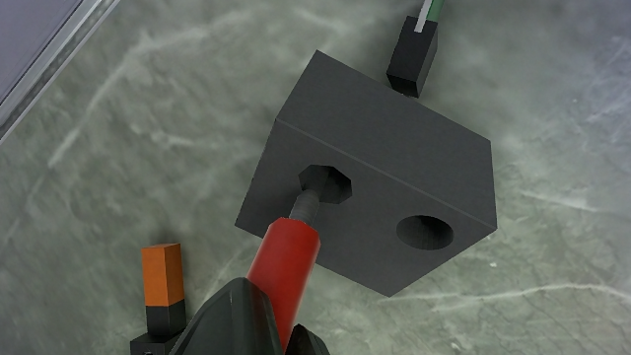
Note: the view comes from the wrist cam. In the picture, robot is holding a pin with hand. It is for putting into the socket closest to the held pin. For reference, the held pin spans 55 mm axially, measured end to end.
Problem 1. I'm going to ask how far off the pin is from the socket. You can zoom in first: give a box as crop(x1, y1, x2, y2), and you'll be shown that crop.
crop(210, 130, 410, 330)
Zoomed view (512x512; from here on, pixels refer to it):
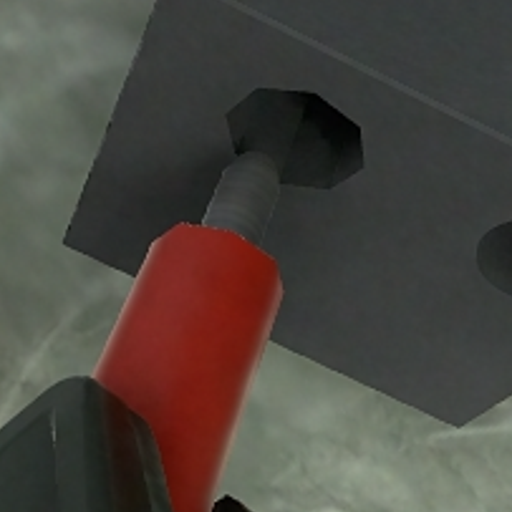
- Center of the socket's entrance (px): [294, 140]
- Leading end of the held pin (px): [259, 161]
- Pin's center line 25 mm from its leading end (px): [173, 379]
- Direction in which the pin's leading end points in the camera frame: [0.28, -0.71, 0.65]
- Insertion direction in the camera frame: [0.27, -0.70, 0.66]
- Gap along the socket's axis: 2.0 mm
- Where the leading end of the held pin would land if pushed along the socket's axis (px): [265, 147]
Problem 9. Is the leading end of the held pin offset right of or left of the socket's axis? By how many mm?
Left, 2.6 mm
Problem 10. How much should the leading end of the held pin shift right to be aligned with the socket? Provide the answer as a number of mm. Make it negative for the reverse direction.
2.6
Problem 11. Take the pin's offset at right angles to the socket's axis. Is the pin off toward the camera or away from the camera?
away from the camera
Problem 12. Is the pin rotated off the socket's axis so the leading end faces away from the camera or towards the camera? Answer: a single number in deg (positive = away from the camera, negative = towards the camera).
-1.4
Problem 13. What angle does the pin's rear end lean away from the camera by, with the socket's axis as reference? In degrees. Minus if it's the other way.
1.4
